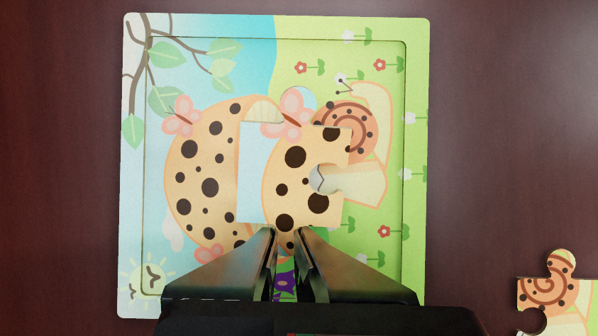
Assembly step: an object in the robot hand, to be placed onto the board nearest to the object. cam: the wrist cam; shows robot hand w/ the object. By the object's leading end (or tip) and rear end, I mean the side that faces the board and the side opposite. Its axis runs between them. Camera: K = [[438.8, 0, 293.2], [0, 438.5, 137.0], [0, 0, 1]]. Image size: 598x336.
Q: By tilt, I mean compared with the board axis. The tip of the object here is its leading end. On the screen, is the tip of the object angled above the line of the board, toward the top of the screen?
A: Yes

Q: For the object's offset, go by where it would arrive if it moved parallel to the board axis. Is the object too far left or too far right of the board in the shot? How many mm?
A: Right, 9.4 mm
